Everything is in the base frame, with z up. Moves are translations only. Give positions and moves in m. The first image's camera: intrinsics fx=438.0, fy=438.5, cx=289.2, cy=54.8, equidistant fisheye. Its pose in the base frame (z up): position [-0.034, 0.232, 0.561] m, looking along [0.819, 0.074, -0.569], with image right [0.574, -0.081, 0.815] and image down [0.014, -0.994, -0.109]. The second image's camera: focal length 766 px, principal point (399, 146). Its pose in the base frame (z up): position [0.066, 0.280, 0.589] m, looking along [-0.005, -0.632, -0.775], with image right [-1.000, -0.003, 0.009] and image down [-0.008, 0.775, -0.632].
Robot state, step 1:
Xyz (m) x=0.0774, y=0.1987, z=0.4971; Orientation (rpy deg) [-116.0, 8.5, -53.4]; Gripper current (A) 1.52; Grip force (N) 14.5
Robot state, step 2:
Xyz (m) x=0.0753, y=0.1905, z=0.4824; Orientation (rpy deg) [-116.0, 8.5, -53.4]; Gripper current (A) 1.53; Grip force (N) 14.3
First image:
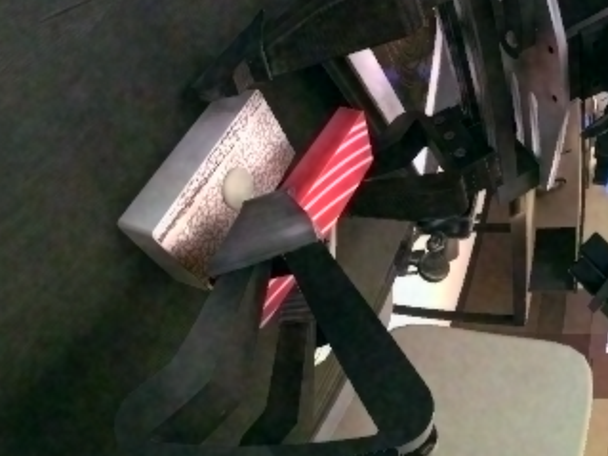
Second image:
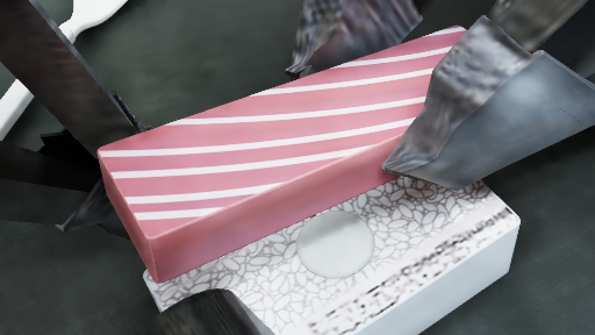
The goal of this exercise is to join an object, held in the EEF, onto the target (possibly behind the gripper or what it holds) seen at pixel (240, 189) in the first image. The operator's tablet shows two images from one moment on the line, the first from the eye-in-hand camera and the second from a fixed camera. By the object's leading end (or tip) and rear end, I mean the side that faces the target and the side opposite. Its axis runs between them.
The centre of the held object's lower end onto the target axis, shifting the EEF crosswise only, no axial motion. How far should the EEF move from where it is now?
x=0.0002, y=0.0045, z=0.0000
